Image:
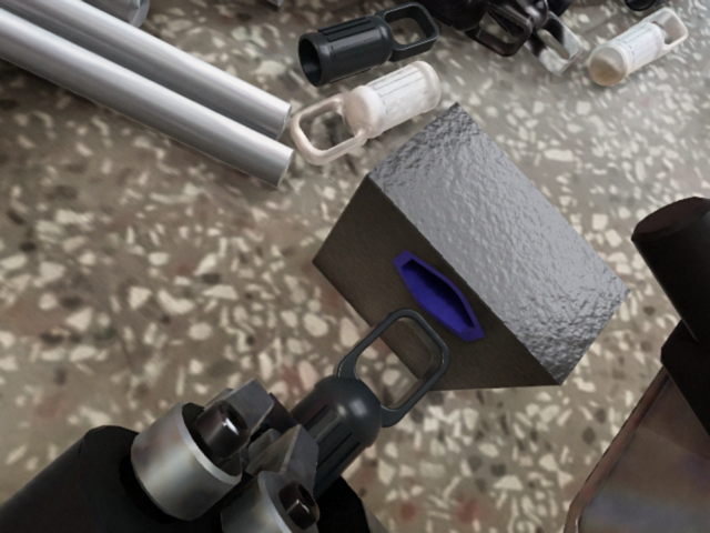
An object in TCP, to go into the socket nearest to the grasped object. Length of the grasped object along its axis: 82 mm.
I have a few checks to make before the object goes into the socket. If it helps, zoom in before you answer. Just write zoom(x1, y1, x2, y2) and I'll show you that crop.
zoom(290, 190, 550, 450)
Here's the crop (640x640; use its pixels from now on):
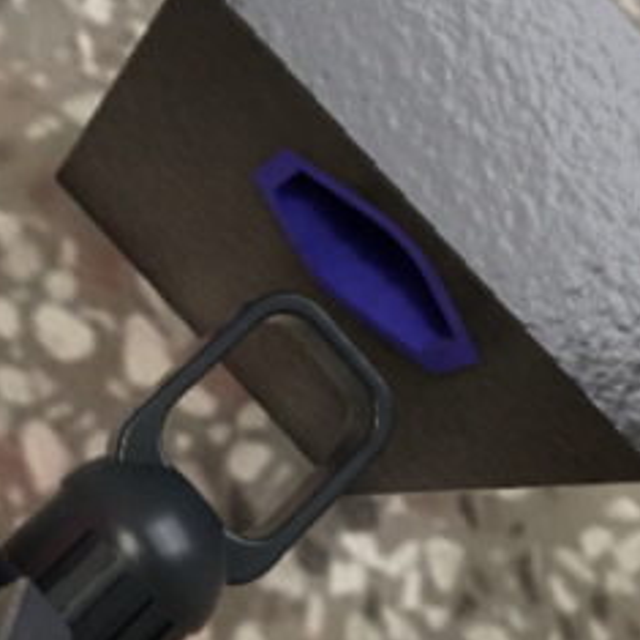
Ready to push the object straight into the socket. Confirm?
Not yet. Tilt the object's back end 4° nearer to the camera, pivoting on its leading end. Shift the object 5.7 mm to the left and 10.6 mm nearer to the camera. Then slide it straight in.
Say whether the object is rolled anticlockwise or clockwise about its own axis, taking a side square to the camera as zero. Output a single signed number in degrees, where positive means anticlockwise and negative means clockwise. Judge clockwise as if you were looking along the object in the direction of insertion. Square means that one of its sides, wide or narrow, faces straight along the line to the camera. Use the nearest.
-11
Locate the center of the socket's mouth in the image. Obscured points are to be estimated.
x=362, y=264
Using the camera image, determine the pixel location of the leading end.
x=341, y=344
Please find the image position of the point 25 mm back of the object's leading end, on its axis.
x=220, y=463
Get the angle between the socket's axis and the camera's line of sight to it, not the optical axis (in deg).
64
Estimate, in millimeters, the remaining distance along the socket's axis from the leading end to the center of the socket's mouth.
6.6 mm
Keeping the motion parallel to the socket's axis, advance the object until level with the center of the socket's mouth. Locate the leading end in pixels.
x=369, y=314
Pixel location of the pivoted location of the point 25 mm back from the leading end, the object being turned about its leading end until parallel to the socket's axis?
x=226, y=465
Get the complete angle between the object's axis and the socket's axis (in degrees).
4
